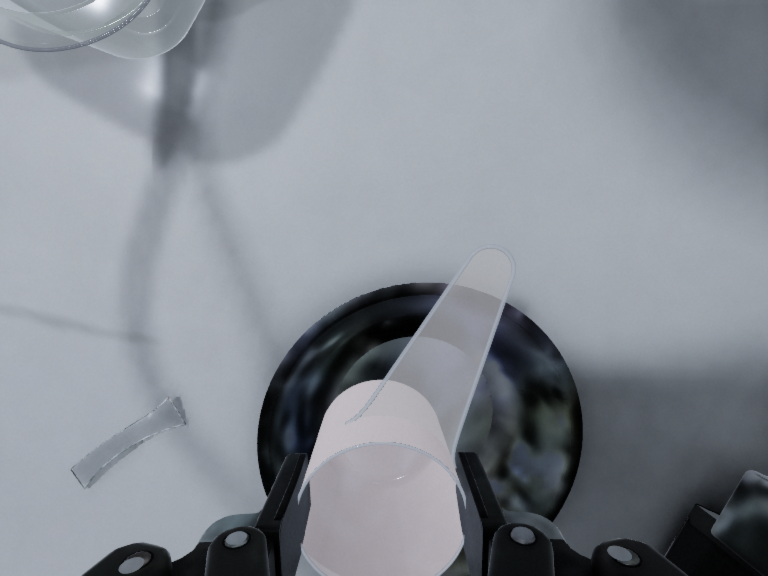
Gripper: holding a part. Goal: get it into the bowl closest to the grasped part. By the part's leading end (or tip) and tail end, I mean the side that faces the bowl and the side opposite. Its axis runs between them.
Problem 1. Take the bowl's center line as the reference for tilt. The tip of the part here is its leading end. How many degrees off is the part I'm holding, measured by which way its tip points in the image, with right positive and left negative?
3.8°

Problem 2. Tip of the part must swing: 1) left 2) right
1

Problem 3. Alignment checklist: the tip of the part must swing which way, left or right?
left

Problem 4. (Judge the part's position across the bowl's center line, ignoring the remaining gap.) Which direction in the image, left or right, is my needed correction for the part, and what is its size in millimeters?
Right, 15.4 mm

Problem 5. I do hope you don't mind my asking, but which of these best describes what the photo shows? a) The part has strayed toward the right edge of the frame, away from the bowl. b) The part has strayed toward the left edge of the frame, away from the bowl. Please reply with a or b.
b

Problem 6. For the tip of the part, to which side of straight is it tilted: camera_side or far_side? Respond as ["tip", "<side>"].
["tip", "camera_side"]

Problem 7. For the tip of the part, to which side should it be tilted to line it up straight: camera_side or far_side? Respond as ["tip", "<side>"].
["tip", "far_side"]

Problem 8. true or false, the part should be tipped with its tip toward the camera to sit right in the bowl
false

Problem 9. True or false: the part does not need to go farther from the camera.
False

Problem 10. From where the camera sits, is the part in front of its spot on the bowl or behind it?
in front
